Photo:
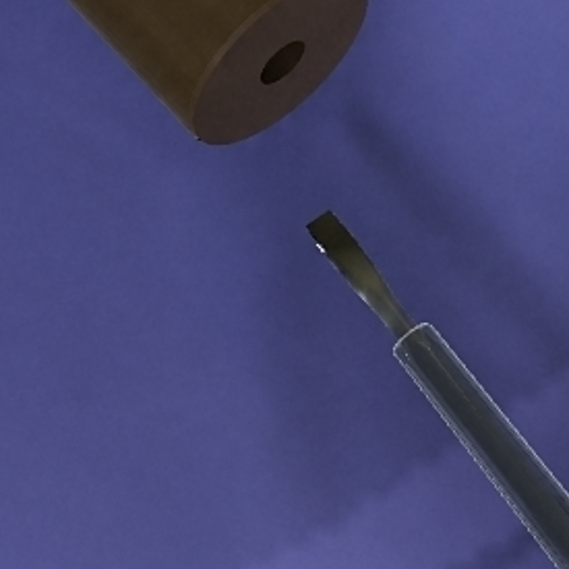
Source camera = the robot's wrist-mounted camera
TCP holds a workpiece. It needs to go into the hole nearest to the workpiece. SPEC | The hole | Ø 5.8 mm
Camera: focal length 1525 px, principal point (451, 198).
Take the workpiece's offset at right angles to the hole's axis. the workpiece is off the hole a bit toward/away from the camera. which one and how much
toward, 3.5 mm
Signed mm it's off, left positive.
7.9 mm
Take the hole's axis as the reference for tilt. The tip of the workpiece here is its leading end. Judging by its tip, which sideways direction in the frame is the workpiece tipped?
Right
